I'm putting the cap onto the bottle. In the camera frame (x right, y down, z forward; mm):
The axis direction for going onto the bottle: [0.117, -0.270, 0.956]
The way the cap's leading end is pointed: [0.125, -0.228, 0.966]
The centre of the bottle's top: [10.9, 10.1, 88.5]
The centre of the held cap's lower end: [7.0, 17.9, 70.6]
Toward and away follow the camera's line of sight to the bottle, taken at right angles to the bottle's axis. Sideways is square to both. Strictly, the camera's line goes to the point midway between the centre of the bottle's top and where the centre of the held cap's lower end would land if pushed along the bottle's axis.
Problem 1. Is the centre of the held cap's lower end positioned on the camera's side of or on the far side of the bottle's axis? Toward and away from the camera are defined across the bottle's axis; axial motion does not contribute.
far side
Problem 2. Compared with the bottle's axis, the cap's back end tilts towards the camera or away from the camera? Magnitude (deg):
3 degrees towards
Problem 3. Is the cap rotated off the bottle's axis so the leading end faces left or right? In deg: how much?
0 degrees
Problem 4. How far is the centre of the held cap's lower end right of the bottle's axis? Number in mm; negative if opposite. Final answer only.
-1.7
